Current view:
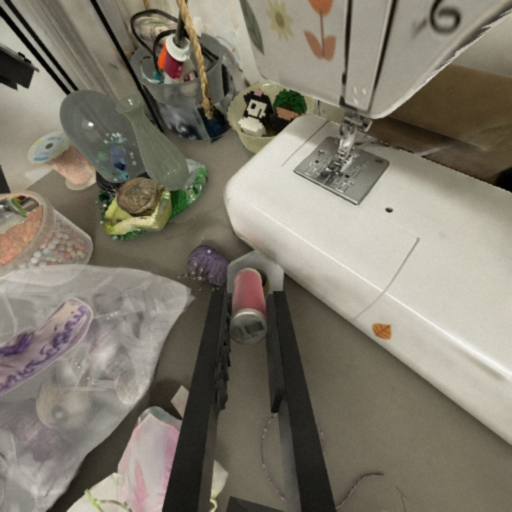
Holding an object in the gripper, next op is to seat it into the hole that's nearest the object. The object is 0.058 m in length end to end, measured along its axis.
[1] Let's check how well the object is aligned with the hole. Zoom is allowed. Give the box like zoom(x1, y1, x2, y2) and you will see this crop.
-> zoom(190, 210, 320, 340)
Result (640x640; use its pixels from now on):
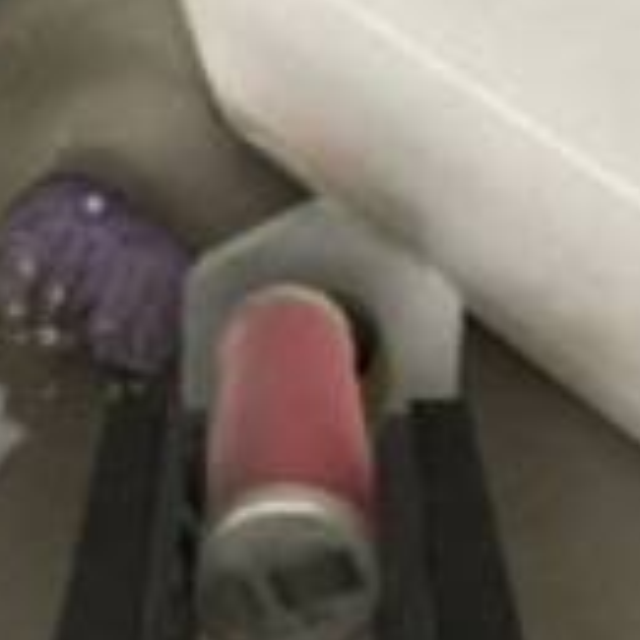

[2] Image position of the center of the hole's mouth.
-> (320, 366)

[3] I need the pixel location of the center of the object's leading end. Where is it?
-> (284, 346)

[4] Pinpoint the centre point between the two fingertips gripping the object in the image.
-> (288, 489)

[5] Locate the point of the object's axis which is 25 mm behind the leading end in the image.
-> (285, 428)

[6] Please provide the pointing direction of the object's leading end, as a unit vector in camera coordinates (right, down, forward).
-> [-0.04, -0.33, 0.94]

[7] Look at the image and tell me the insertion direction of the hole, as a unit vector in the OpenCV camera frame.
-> [-0.03, -0.08, 1.00]

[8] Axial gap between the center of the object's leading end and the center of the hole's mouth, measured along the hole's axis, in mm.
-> Unclear from nearly end-on: probably 0 to 18 mm. A look from the side would settle it.

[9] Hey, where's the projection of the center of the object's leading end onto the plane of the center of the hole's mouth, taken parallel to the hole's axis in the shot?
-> (285, 334)

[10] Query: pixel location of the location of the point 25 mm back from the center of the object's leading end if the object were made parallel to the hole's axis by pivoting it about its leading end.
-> (283, 383)

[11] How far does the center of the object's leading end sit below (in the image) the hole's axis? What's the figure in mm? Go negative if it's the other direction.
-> -5.5

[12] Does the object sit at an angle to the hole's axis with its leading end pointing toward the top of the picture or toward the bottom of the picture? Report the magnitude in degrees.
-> 15° up

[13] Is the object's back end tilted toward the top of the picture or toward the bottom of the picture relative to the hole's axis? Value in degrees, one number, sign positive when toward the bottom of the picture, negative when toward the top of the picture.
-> 15

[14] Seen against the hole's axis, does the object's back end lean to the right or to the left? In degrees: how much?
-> 1° right

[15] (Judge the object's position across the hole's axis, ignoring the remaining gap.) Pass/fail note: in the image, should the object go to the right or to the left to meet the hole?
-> To the right
